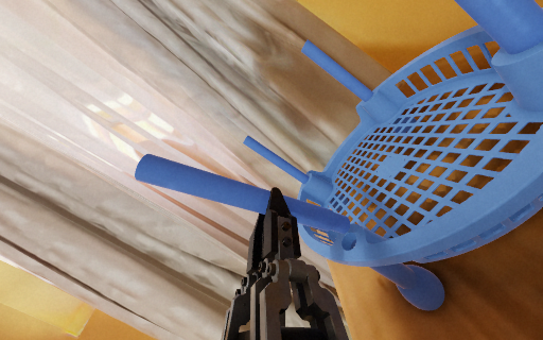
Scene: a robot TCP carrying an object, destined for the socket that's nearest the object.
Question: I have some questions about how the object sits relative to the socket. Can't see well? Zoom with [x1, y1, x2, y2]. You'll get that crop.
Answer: [270, 180, 380, 290]
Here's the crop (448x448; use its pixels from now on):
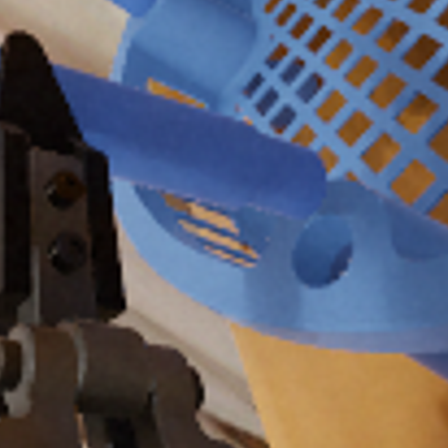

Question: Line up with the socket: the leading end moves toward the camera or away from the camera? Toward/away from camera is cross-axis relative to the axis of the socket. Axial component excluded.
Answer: Toward

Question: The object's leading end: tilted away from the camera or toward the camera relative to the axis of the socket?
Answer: Away

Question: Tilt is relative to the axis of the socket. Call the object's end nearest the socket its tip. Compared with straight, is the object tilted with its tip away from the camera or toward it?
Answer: It's tilted with its tip away from the camera.

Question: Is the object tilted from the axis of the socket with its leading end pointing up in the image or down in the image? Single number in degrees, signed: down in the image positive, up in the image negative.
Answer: -14.4

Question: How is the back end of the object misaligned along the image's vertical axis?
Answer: Tilted down

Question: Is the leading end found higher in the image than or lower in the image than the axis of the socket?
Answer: Higher

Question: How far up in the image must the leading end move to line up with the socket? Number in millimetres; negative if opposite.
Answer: -11.6
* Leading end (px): (302, 183)
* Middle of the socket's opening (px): (321, 250)
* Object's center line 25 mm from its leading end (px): (219, 159)
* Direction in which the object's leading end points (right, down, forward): [0.91, 0.32, 0.26]
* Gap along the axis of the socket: 11.9 mm
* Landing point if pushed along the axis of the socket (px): (339, 206)
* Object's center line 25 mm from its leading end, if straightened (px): (223, 132)
